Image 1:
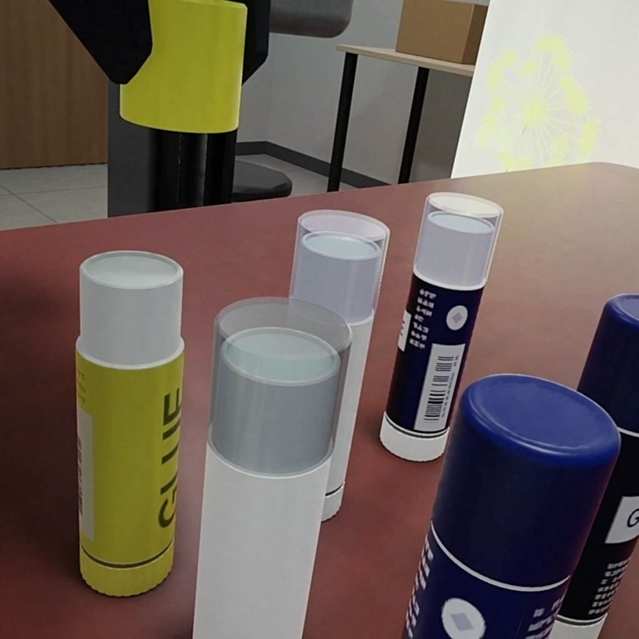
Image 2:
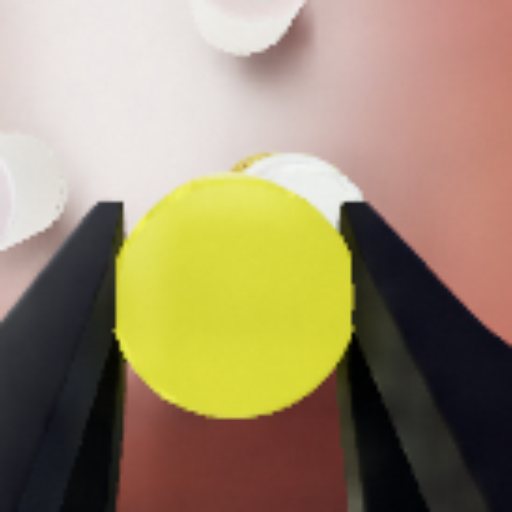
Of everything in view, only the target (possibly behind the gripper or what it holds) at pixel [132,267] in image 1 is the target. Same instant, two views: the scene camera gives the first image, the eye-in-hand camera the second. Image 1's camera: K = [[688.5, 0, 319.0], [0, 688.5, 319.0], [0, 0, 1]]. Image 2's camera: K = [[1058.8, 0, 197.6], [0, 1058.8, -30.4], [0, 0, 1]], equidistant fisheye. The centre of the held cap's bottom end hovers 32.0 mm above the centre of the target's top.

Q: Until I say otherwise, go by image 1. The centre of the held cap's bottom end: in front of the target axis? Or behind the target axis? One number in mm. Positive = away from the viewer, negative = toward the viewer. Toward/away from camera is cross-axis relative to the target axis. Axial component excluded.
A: +7.2

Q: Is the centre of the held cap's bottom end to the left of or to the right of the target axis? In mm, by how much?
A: 9.3 mm right

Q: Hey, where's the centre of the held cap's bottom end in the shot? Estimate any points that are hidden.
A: [179, 120]

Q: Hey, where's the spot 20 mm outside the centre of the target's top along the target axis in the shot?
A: [133, 179]

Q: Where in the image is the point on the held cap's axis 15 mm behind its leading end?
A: [183, 47]

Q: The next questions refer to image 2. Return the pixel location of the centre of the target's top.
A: [300, 234]

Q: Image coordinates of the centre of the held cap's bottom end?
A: [229, 272]

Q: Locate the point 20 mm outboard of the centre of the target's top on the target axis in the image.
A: [313, 246]

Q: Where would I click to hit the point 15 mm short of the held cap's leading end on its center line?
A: [232, 288]

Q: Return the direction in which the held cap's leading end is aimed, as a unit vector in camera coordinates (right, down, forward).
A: [0.01, 0.17, 0.99]

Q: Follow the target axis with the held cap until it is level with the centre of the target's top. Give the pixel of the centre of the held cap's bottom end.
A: [225, 247]

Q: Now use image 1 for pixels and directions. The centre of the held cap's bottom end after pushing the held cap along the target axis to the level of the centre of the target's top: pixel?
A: [174, 258]
